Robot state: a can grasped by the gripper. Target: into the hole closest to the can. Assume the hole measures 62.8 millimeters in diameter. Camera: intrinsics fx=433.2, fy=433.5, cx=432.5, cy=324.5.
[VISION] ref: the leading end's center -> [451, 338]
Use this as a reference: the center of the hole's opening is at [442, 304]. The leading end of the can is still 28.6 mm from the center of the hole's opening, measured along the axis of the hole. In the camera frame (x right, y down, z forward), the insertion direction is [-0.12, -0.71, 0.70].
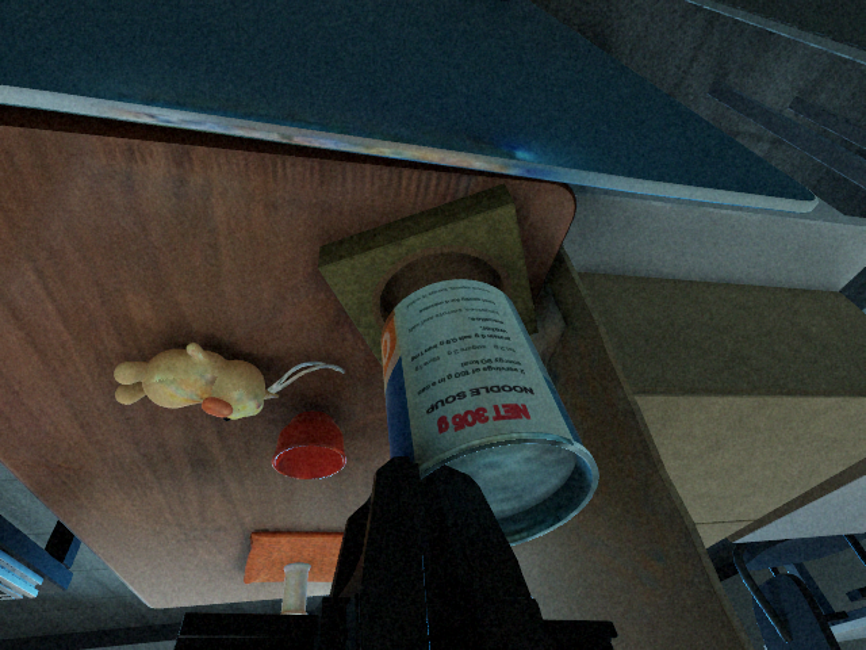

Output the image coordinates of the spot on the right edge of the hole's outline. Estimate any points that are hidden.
[504, 291]
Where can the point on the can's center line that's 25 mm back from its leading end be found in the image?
[462, 378]
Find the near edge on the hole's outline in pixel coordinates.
[432, 254]
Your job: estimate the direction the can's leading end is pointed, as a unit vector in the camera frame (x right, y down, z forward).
[-0.15, -0.62, 0.77]
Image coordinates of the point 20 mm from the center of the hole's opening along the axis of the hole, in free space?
[448, 332]
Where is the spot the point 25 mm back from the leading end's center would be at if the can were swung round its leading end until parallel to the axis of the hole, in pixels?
[460, 383]
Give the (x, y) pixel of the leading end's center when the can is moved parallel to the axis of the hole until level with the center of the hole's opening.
[442, 295]
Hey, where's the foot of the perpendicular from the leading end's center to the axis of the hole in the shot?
[451, 346]
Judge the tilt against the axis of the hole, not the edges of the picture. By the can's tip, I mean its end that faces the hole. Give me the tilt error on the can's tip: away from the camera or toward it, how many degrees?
Away from the camera, 6°
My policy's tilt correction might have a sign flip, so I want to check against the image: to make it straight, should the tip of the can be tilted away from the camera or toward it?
The tip should be tilted toward the camera.
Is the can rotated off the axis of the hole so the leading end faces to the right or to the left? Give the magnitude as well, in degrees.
left, 2 deg
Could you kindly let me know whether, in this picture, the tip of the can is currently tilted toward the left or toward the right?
The tip is tilted toward the left.
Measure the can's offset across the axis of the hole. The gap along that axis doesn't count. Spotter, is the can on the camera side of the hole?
Yes
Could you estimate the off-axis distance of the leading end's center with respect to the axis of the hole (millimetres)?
5.7 mm
